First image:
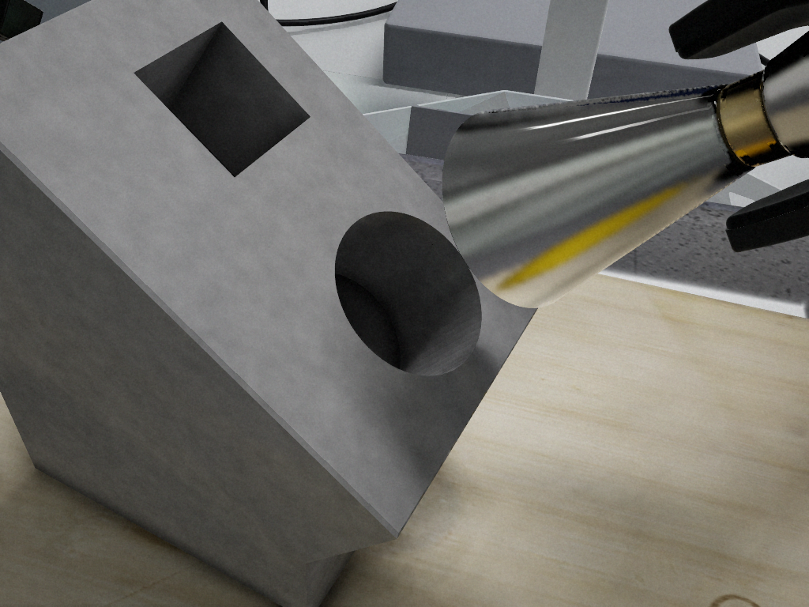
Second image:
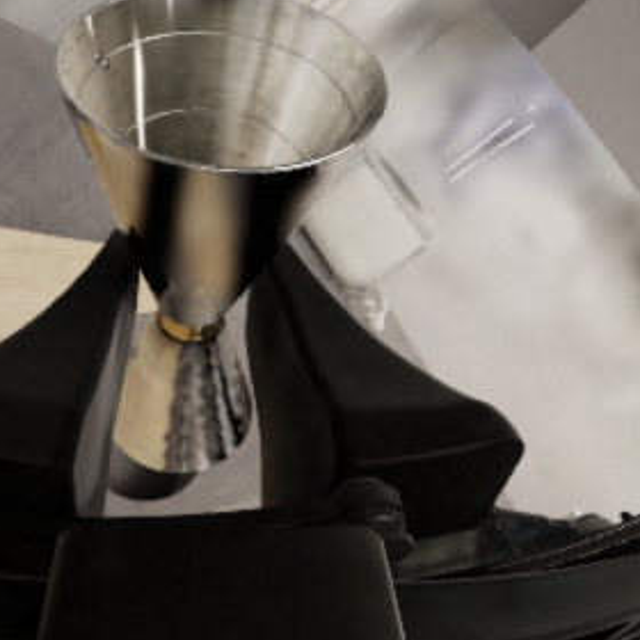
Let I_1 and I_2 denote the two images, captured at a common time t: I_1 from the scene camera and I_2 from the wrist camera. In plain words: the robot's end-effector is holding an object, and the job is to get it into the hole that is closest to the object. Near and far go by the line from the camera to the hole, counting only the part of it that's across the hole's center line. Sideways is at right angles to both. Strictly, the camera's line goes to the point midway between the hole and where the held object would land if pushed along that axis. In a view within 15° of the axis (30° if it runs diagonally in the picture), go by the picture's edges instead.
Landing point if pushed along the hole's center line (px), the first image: (410, 282)
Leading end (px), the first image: (518, 208)
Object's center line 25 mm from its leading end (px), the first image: (619, 171)
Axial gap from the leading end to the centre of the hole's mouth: 39.1 mm
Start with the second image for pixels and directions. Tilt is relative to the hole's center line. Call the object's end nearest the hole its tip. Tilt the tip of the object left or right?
Left
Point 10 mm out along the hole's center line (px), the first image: (436, 274)
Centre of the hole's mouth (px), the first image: (412, 290)
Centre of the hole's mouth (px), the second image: (142, 441)
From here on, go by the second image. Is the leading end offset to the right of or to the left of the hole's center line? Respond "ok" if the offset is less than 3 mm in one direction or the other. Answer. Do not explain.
ok
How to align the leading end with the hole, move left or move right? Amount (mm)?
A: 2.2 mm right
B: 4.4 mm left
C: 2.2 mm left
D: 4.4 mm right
C
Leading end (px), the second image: (178, 405)
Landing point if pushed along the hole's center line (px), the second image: (148, 444)
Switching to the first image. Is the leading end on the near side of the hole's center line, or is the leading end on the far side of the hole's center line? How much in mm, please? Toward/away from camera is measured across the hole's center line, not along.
1.1 mm to the far side
